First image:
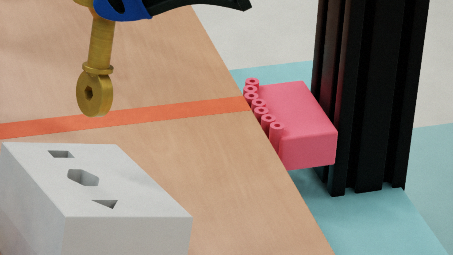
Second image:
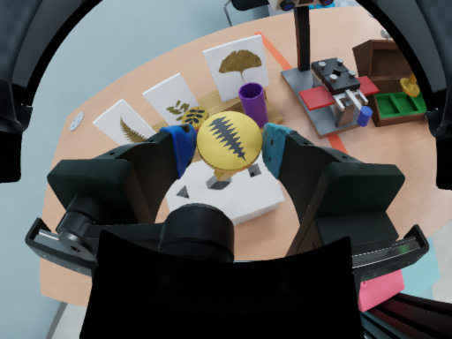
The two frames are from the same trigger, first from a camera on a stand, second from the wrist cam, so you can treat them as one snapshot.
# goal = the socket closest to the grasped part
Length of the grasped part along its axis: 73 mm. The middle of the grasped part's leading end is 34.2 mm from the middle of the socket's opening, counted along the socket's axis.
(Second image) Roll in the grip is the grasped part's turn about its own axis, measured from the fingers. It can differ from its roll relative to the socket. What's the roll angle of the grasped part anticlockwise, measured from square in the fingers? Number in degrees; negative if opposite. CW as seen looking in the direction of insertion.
33
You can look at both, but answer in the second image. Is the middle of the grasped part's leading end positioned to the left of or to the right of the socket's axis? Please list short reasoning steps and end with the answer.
Leading end at (229, 173), socket at (219, 181)
Gap along the axis ≈ 34.2 mm
Pushed straight in, it lands at (228, 182)
Its miss has a component of 9.6 px to the right
Scale that way ≈ 0.9 px/mm
Offset = 9.6 / 0.9 = 10.7 mm
=> right
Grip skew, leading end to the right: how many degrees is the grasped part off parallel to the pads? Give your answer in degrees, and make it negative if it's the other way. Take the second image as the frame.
0
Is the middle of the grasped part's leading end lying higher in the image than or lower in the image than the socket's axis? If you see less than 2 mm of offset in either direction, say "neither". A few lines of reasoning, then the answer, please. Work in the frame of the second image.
Leading end at (229, 173), socket at (219, 181)
Gap along the axis ≈ 34.2 mm
Pushed straight in, it lands at (228, 182)
Its miss has a component of 0.4 px toward the bottom of the picture
Scale that way ≈ 0.87 px/mm
Offset = 0.4 / 0.87 = 0.5 mm
=> neither
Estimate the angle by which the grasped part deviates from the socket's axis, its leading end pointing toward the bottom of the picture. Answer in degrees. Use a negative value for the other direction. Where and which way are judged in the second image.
0
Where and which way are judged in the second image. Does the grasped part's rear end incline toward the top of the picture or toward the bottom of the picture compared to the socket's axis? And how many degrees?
0 degrees
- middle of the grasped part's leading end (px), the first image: (91, 116)
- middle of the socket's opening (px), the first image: (83, 177)
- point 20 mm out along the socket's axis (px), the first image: (87, 144)
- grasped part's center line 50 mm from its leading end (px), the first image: (102, 32)
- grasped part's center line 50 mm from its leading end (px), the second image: (229, 153)
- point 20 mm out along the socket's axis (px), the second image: (218, 176)
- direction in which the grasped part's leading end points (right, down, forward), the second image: [0.01, 0.30, 0.95]
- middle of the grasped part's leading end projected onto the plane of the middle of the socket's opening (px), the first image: (83, 171)
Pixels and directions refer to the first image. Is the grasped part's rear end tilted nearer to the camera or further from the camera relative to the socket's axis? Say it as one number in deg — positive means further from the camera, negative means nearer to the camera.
-1
